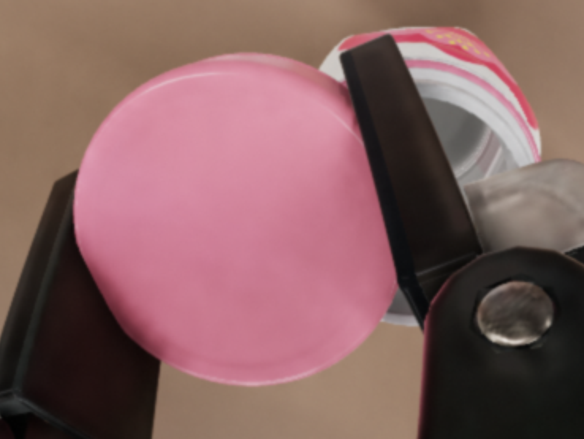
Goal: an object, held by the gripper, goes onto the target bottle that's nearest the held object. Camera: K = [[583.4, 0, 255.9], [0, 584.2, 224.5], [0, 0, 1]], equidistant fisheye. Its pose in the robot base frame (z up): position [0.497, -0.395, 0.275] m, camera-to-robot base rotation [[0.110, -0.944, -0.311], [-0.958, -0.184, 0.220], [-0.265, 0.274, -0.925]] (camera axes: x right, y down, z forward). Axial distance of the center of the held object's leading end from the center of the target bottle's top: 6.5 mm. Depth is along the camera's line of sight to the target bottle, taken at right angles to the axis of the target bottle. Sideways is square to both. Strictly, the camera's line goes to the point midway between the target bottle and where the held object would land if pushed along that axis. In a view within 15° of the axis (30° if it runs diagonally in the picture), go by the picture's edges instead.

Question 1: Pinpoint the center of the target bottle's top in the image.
(414, 211)
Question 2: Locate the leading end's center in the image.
(249, 209)
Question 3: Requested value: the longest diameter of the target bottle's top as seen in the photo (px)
251
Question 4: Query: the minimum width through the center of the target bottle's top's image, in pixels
244
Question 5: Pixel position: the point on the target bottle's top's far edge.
(353, 313)
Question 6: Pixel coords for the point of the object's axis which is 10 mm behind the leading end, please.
(231, 235)
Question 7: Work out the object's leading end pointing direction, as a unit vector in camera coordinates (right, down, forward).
[0.20, -0.32, 0.93]
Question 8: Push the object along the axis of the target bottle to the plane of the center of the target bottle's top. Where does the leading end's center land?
(262, 198)
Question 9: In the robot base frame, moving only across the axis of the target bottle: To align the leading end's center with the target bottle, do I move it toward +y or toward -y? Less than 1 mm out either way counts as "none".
-y
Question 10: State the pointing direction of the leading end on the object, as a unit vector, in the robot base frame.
[0.04, 0.07, -1.00]
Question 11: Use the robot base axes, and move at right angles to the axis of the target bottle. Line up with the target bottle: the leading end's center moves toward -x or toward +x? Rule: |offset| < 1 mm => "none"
+x
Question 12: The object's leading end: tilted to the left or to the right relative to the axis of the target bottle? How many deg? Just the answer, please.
4.5° left
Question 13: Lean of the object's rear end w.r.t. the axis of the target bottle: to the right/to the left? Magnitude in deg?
4.5° right
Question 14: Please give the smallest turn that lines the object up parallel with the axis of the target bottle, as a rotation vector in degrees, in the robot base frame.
[-4, 2, 0]
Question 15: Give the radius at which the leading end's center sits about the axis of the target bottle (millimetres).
21.2
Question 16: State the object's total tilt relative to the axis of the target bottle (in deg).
4.6
